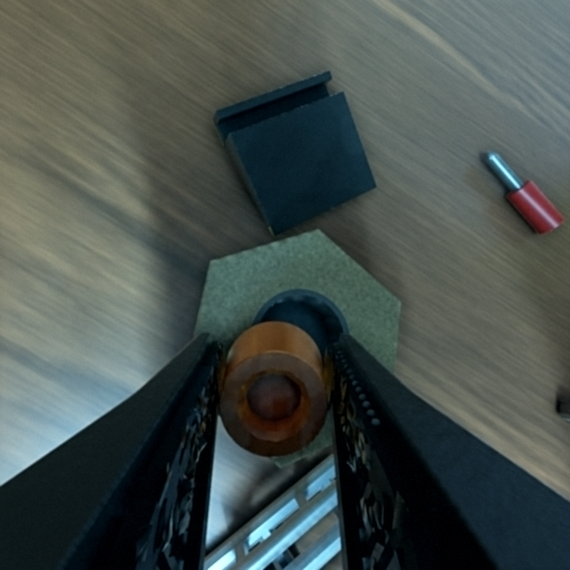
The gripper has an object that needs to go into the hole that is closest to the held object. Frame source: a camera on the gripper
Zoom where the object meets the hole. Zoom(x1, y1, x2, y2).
zoom(100, 260, 350, 510)
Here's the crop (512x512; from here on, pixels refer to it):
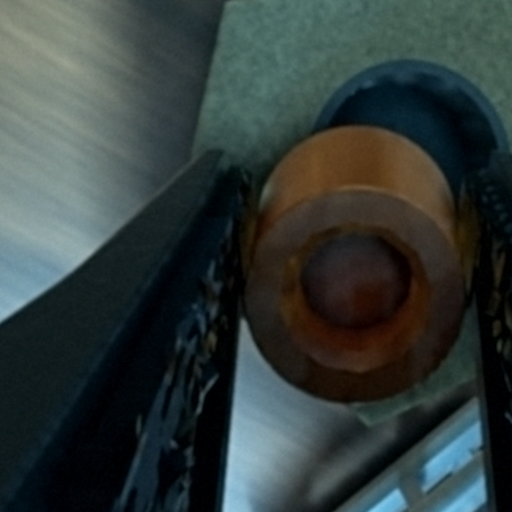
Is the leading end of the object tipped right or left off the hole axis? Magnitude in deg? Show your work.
Leading end at [357, 223]
20 mm back along its center line: [356, 271]
If it were straight, that would be at [383, 233]
The difference has a component of 26.4 px left
At about 7.97 px/mm, that's 26.4 / 7.97 = 3.3 mm
Its rear end leans asin(3.3 / 20) = 9° that way, so its leading end points right
Final answer: Right, 9 degrees
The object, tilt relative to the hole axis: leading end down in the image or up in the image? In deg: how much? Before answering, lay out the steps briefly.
Leading end at [357, 223]
20 mm back along its center line: [356, 271]
If it were straight, that would be at [383, 233]
The difference has a component of 38.0 px down in the image
At about 8.4 px/mm, that's 38.0 / 8.4 = 4.5 mm
Its rear end leans asin(4.5 / 20) = 13° that way, so its leading end points up in the image
Final answer: Up, 13 degrees
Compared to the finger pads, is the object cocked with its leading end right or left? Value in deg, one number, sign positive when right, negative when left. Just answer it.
1
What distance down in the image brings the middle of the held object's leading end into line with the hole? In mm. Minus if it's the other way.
-9.3
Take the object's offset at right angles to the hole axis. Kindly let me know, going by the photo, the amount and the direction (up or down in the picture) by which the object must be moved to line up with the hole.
Up, 9.3 mm
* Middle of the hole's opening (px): [412, 163]
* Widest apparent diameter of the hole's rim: 189 px
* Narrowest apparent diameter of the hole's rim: 180 px
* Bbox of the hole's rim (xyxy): [320, 72, 500, 259]
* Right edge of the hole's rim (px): [500, 163]
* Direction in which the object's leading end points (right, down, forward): [-0.03, -0.04, 1.00]
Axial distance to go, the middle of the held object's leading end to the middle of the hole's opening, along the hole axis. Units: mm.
Hard to tell when looking along the axis: probably 3 to 15 mm. A side view would help.
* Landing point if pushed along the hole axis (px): [349, 221]
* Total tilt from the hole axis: 16 degrees
